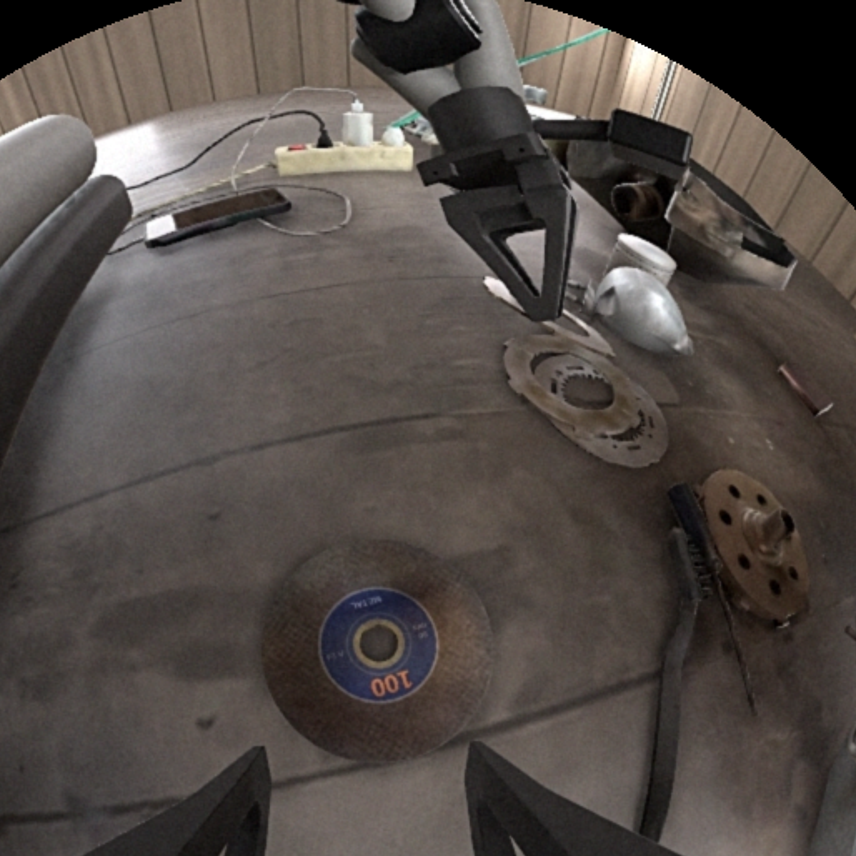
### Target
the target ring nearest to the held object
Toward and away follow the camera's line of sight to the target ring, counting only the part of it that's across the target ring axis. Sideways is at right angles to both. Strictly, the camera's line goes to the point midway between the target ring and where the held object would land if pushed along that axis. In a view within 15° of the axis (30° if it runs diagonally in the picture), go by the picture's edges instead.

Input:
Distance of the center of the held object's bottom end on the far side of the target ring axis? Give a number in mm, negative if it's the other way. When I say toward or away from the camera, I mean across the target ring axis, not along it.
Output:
29
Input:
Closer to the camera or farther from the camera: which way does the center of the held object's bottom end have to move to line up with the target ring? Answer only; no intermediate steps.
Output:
Closer
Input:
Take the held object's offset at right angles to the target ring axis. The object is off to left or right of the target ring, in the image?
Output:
Left
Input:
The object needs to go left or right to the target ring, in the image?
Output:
Right
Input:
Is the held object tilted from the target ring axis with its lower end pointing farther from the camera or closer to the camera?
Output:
Closer
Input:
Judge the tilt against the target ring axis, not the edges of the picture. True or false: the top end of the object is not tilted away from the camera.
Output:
False
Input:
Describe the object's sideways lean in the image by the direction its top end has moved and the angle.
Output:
Right, 7°
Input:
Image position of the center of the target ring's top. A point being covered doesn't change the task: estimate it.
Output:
(574, 377)
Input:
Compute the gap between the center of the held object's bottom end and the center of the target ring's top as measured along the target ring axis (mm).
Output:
22 mm
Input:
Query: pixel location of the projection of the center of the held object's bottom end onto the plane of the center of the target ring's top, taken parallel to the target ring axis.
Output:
(540, 338)
